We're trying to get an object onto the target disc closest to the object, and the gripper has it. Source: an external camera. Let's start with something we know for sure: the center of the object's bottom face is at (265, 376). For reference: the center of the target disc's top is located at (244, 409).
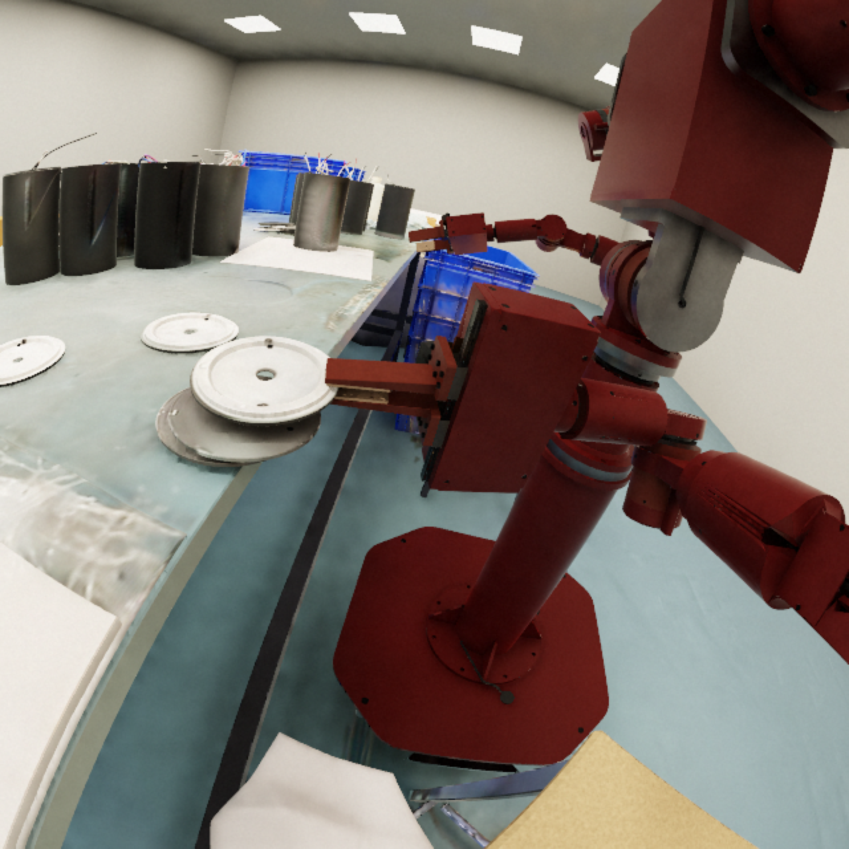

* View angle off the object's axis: 56°
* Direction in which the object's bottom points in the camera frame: [-0.23, 0.76, 0.60]
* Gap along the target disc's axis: 14.9 mm
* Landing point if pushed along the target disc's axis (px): (264, 397)
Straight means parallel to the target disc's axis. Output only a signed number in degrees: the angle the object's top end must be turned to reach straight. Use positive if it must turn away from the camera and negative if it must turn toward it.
7
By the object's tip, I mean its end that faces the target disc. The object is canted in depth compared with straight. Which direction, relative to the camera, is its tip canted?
Away from the camera
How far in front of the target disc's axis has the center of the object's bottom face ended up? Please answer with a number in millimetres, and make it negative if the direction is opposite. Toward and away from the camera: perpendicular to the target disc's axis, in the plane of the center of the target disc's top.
-14.4
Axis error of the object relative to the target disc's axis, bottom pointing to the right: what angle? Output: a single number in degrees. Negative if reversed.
2
